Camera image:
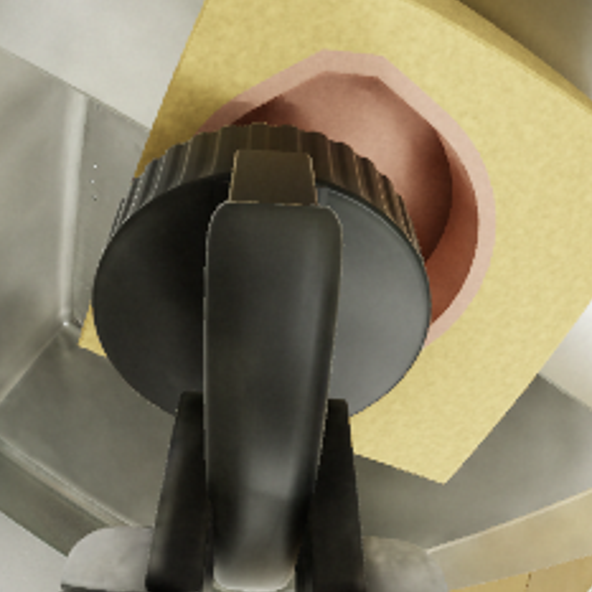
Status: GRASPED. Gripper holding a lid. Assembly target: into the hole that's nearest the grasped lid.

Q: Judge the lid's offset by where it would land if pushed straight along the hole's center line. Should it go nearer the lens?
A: Yes
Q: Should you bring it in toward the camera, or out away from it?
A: In toward the camera
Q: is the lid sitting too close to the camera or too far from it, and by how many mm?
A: too far from the camera, 4.2 mm
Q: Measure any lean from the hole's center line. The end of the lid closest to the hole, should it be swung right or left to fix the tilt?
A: It should be swung right.
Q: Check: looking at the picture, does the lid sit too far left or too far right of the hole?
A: Too far left
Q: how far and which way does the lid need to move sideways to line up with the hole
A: 15.6 mm right
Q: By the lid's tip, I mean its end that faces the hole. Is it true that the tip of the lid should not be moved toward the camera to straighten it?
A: Yes
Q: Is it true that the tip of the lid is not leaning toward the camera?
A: No
